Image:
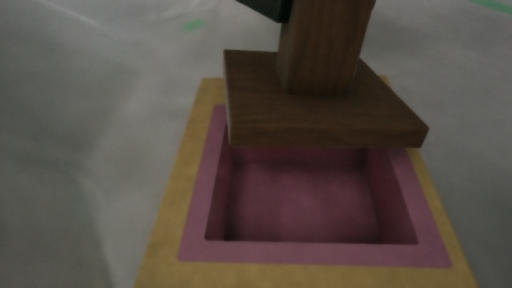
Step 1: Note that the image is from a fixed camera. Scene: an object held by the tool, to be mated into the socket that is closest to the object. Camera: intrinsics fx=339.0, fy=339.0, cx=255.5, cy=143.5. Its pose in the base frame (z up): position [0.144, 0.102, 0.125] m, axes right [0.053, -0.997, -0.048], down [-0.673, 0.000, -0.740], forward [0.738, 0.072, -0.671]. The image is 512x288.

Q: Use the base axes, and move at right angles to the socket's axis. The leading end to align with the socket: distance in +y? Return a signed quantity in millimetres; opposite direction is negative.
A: 1.2

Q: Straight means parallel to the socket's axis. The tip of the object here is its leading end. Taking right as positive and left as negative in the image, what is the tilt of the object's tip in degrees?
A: -7°

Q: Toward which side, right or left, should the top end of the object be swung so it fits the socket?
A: left

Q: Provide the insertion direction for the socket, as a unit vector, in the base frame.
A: [0.00, 0.00, -1.00]

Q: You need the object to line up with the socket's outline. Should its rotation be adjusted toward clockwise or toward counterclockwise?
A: It should be adjusted toward clockwise.

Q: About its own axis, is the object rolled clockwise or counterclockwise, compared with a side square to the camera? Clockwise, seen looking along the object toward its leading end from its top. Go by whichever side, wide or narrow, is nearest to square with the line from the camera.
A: Counterclockwise

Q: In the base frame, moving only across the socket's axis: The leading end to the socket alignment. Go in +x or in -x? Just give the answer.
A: -x

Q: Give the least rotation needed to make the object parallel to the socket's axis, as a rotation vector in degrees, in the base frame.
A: [-7, -8, 0]

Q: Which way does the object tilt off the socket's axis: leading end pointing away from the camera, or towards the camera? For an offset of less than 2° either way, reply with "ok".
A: Towards

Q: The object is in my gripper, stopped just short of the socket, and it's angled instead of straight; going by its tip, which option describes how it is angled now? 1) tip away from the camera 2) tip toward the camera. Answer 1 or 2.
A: 2

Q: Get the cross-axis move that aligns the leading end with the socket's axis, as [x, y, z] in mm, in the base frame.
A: [-19.0, 1.2, 0.0]

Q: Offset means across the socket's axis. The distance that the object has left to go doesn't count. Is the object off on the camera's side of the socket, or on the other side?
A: the other side

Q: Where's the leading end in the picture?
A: (306, 101)

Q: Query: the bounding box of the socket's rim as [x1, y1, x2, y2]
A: [203, 112, 419, 244]

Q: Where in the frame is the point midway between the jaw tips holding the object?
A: (324, 17)

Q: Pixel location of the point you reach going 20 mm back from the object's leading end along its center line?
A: (316, 48)

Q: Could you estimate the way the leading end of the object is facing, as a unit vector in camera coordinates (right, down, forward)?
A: [-0.09, 0.82, 0.57]

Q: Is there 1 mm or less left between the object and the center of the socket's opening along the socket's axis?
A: No

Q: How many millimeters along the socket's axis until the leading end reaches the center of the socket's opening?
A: 14.3 mm

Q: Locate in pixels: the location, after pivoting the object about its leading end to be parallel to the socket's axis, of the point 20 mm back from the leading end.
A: (309, 51)

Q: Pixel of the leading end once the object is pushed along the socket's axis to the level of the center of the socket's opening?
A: (304, 131)
